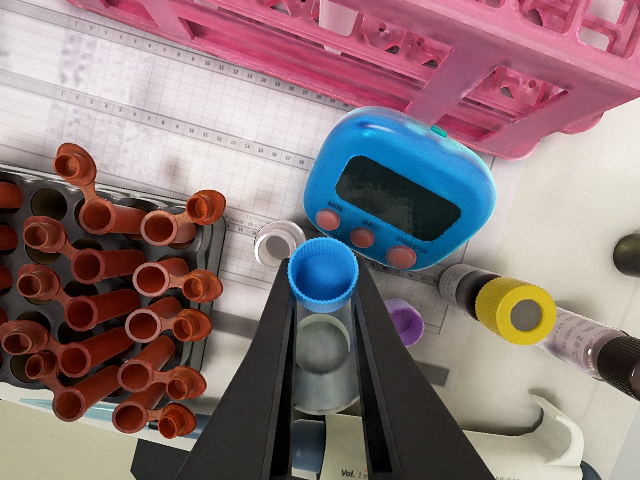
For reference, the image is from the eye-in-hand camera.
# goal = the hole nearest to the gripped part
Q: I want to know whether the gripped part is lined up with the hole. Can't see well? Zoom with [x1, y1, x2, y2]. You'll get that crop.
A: [230, 240, 420, 430]
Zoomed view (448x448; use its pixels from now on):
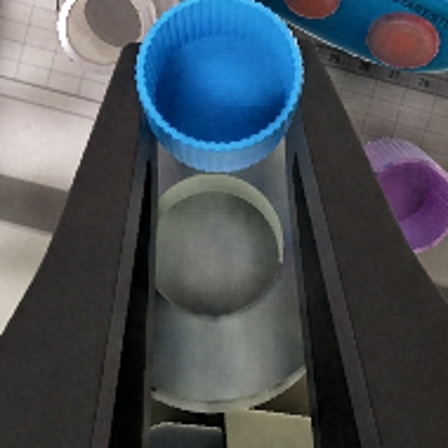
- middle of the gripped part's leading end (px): (219, 100)
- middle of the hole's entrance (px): (212, 241)
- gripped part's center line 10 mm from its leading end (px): (219, 78)
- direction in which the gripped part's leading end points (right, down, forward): [0.01, 0.42, 0.91]
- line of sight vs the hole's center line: 17 degrees
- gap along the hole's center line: 29 mm
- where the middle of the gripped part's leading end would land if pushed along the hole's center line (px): (219, 178)
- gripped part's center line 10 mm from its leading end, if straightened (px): (219, 63)
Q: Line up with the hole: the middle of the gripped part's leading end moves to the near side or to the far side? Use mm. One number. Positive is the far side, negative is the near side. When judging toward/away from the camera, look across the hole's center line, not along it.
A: -11
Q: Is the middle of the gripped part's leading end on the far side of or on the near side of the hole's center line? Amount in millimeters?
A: far side, 11 mm
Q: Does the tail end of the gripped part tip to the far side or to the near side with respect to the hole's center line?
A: near side
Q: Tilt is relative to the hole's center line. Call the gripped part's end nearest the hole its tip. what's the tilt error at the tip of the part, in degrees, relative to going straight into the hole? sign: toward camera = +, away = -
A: -12°
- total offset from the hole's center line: 11 mm
